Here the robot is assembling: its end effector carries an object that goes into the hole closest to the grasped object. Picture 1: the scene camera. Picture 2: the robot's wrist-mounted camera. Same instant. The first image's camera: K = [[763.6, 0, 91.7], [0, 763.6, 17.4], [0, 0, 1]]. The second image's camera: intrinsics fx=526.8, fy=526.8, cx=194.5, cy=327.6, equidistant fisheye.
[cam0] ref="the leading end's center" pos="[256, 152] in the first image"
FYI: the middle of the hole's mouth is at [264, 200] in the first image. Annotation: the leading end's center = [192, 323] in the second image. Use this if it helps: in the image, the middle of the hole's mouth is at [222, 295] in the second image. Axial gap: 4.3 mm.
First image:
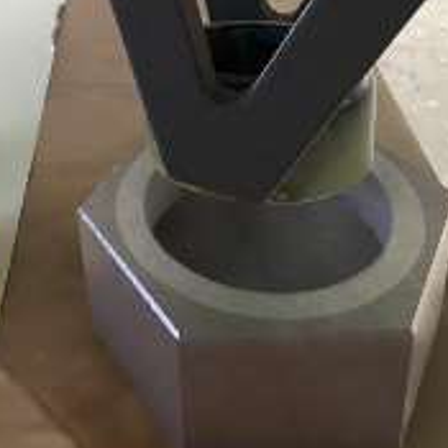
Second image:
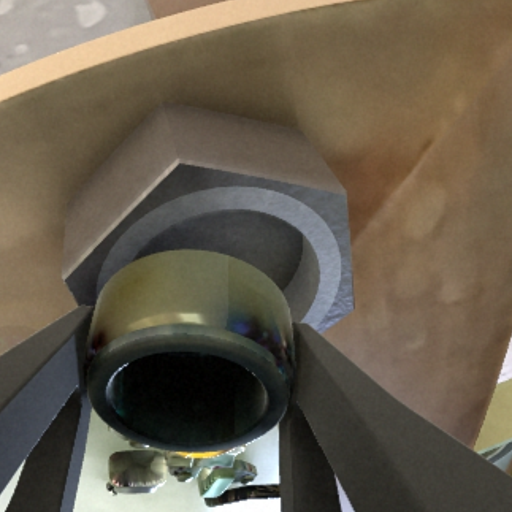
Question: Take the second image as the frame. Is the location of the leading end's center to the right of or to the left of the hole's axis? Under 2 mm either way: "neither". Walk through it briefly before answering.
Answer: Leading end at [192, 323], hole at [222, 295]
Gap along the axis ≈ 4.3 mm
Pushed straight in, it lands at [189, 307]
Its miss has a component of 34.9 px left
Scale that way ≈ 5.39 px/mm
Offset = 34.9 / 5.39 = 6.5 mm
=> left

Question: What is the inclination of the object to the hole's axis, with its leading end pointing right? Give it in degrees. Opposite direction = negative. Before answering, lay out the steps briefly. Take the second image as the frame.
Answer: Leading end at [192, 323]
10 mm back along its center line: [189, 366]
If it were straight, that would be at [201, 364]
The difference has a component of 11.6 px left
At about 5.95 px/mm, that's 11.6 / 5.95 = 1.9 mm
Its tail end leans asin(1.9 / 10) = 11° that way, so its leading end points right
=> 11

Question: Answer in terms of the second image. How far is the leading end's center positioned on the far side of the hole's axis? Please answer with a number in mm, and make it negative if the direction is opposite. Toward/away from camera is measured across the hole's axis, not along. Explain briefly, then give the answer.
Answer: The second image: leading end at [192, 323], hole at [222, 295]
The first image: leading end at [256, 152], hole at [264, 200]
Let g be the gap along the axis, d the offset away from the second image's camera, and s the offset to the right in the second image
s ≈ -6.5 mm
In the second image it looks 3.3 mm out along the axis: 0.69 g + 0.72 d + 0.04 s = 3.3
In the first image it looks -1.4 mm across the axis (right is positive): -1.0 d + 0.08 s = -1.4
Solving: g = 4.2 mm, d = 0.9 mm
=> 0.9

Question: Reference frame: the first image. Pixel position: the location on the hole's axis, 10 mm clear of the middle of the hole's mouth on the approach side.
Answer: [264, 148]

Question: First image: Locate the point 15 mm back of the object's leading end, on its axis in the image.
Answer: [257, 65]

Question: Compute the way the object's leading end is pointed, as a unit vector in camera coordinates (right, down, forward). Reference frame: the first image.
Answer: [0.05, 0.96, 0.27]

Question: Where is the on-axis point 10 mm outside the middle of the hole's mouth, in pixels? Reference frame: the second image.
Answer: [233, 334]

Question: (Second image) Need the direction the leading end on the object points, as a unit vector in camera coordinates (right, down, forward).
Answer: [0.05, -0.73, 0.68]

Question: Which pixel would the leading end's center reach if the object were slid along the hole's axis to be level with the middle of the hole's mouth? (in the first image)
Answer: [255, 174]

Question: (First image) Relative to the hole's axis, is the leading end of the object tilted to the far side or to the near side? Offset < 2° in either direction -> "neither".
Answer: near side

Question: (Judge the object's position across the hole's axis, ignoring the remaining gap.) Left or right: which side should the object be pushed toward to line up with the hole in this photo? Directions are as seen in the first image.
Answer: right
